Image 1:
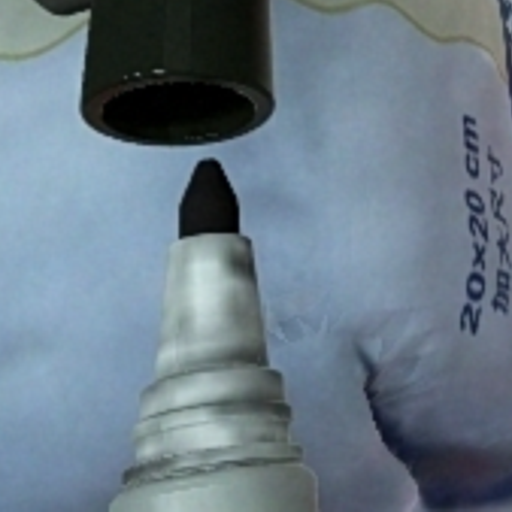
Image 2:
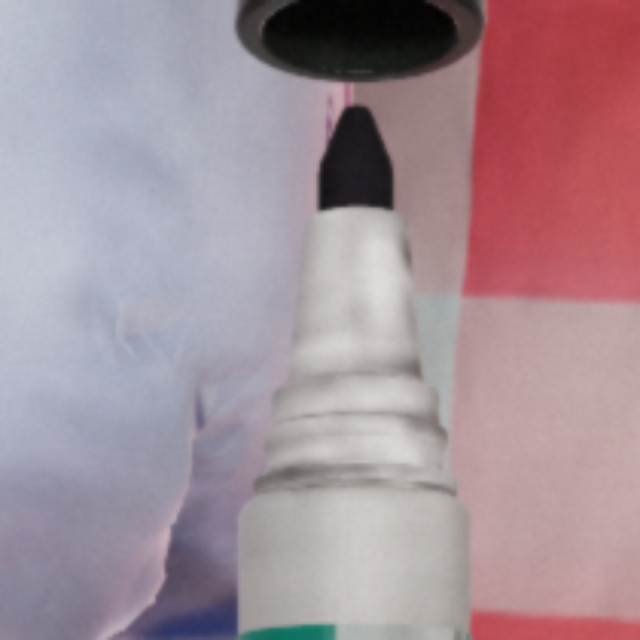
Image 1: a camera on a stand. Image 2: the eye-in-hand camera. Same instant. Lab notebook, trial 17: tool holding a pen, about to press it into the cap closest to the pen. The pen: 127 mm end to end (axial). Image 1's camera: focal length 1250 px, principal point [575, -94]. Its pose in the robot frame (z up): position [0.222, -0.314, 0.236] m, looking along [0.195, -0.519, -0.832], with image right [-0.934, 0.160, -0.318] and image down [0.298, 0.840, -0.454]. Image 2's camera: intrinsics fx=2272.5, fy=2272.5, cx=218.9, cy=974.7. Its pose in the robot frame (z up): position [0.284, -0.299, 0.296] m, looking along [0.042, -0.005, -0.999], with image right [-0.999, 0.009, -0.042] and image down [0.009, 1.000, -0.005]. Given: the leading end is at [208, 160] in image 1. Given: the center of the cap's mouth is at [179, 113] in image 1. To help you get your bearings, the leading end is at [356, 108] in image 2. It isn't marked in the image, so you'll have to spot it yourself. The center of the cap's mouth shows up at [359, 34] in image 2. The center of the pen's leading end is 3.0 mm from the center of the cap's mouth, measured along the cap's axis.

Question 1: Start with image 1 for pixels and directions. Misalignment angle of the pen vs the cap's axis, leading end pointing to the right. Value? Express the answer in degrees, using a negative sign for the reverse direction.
-2
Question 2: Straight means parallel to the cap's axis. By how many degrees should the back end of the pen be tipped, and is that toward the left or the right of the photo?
2°, toward the left.
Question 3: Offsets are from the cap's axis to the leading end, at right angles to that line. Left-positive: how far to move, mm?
2.5 mm
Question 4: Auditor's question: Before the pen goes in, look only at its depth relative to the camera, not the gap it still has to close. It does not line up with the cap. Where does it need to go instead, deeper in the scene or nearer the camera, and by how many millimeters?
Nearer the camera, 3.9 mm
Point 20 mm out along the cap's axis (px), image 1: [173, 348]
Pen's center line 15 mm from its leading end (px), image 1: [211, 333]
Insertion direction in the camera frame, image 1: [-0.14, -0.85, 0.51]
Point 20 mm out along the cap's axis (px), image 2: [354, 340]
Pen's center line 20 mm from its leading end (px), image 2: [355, 407]
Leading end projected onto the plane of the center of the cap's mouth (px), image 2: [356, 63]
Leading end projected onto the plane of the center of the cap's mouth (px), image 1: [208, 129]
